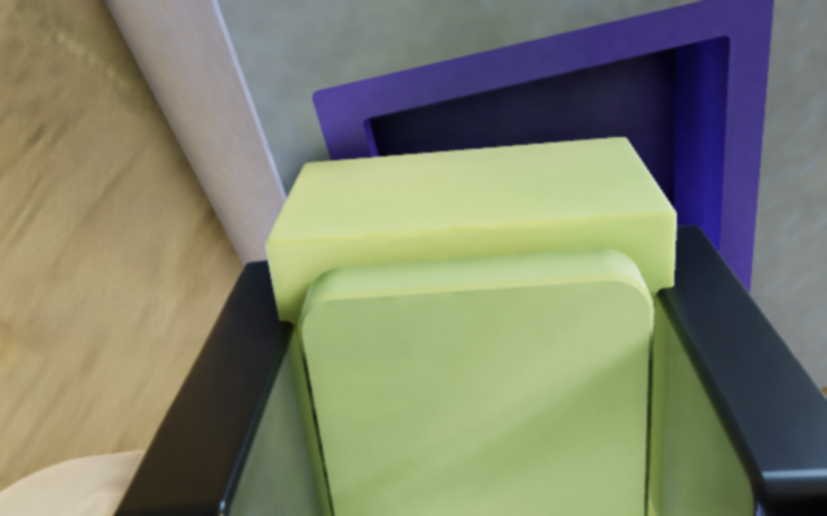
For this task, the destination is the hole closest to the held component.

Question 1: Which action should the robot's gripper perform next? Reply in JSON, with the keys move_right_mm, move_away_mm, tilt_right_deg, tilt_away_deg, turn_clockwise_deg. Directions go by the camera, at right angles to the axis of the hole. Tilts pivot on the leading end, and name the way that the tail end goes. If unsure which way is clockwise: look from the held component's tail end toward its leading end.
{"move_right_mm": 11.1, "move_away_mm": 0.1, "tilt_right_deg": 4, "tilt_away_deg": 14, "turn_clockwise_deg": -6}

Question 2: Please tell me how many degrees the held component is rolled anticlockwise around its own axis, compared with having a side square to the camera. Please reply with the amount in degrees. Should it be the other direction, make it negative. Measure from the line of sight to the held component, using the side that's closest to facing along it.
0.9

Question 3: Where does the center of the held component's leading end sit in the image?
[473, 292]

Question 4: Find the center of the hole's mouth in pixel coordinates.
[560, 226]

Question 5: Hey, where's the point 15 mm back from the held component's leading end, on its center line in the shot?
[478, 371]

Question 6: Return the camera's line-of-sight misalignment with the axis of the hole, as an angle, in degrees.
38.7

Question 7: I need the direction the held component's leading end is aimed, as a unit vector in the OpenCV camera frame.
[0.04, -0.43, 0.90]

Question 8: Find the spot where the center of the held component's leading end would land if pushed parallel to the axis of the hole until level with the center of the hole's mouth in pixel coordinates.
[464, 259]

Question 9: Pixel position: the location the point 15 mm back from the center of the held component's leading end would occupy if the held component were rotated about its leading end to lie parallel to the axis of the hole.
[501, 397]
